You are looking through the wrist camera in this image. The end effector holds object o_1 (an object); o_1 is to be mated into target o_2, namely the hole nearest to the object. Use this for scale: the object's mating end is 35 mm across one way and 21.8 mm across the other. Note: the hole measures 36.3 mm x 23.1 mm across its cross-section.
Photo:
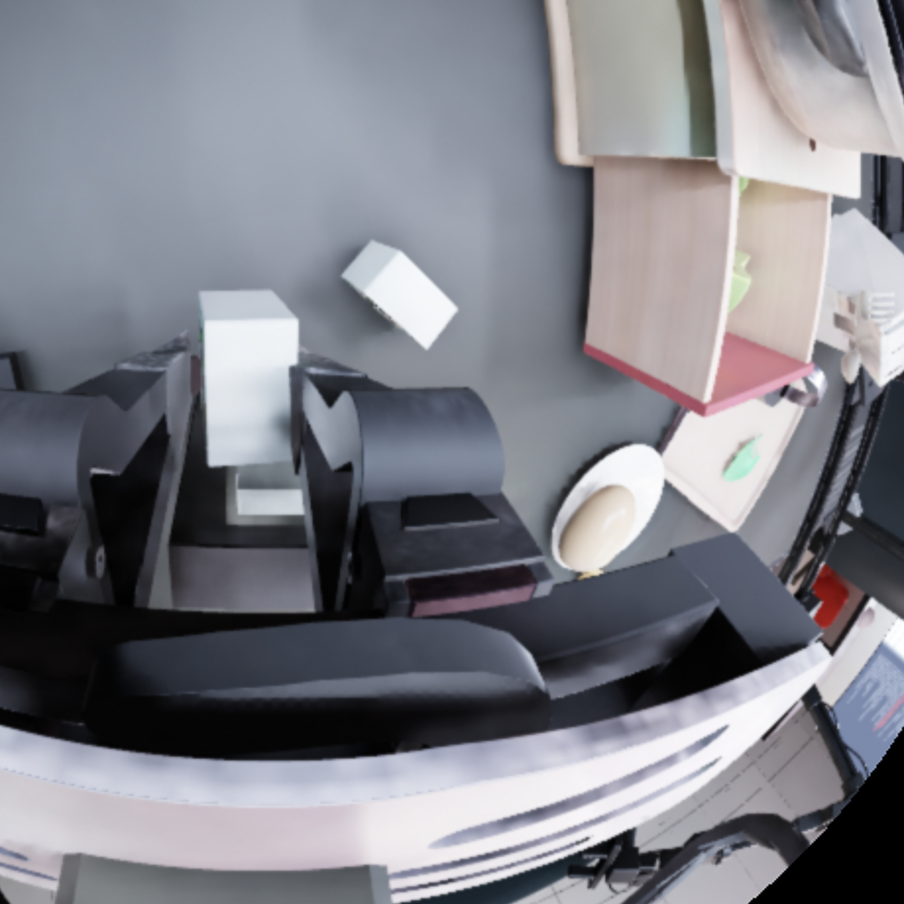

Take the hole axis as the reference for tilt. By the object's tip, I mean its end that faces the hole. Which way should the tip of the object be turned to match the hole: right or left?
Left
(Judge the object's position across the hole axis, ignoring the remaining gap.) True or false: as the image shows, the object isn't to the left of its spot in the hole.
False
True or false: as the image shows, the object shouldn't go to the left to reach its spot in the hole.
True
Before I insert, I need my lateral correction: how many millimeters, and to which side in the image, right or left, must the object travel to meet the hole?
10.3 mm, right
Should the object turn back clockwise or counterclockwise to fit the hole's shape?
clockwise
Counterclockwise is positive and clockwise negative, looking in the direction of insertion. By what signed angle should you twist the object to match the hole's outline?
-6.7°
